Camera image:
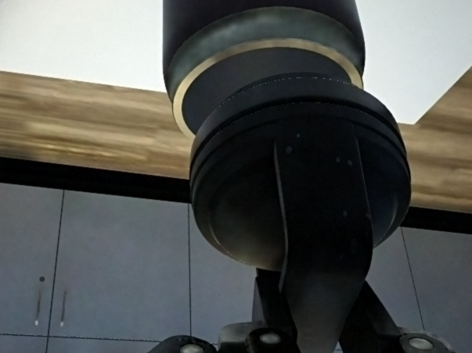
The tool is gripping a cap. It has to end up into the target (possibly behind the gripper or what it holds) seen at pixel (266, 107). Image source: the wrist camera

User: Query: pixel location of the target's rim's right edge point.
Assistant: [354, 95]
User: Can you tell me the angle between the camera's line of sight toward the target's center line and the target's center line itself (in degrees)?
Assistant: 53
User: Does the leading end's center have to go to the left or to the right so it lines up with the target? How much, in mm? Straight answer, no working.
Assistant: 7.8 mm left
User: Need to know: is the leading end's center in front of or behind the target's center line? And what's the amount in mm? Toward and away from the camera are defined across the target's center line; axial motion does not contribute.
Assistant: 3.3 mm in front
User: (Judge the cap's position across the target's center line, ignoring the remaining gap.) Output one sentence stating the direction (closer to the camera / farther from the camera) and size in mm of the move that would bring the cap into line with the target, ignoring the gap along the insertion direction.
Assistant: Move it 3.3 mm farther from the camera.
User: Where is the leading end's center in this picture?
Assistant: [291, 147]
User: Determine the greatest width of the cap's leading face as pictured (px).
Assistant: 185
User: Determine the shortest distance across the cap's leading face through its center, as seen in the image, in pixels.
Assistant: 131
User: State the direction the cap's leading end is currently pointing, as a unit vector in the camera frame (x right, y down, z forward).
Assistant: [0.04, -0.75, 0.66]
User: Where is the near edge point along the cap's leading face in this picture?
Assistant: [284, 73]
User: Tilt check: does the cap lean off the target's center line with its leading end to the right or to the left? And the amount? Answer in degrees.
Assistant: 0°
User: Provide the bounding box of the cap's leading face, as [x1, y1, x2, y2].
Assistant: [201, 72, 384, 205]
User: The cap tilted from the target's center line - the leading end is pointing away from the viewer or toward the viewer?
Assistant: away
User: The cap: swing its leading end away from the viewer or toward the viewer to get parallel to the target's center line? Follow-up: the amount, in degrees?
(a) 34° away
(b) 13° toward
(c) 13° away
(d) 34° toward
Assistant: b
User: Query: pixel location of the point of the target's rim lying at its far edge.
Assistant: [272, 152]
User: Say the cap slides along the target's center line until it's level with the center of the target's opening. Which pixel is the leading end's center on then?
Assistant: [285, 99]
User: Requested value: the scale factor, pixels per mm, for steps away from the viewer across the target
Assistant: 1.5
